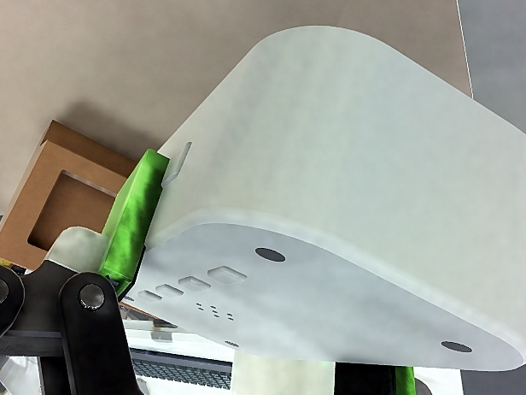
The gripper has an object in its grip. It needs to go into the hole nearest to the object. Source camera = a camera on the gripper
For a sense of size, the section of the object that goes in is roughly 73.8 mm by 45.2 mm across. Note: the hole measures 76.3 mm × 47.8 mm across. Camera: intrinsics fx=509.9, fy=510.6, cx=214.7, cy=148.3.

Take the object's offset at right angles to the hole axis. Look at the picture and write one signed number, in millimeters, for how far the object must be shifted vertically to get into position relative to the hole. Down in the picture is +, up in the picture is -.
-13.9 mm
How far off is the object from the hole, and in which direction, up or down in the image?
13.9 mm down
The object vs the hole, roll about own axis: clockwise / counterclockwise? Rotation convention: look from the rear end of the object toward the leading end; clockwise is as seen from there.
clockwise
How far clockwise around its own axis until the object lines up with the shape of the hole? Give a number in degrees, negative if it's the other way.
-3
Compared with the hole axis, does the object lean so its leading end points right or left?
right
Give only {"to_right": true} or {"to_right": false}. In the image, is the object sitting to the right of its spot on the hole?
{"to_right": true}
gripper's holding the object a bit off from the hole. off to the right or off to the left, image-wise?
to the right
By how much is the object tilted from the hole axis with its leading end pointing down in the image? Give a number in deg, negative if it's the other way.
12
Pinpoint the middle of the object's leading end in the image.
(188, 269)
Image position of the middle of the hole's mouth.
(102, 229)
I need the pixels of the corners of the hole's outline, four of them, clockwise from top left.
(62, 168), (169, 218), (140, 288), (25, 242)
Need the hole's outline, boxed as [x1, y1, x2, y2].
[25, 168, 169, 288]
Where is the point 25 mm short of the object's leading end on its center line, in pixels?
(211, 260)
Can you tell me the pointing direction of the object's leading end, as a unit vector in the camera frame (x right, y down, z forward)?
[-0.39, 0.32, 0.86]
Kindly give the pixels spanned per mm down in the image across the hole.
1.6
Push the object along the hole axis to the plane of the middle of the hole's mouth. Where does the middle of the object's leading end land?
(111, 252)
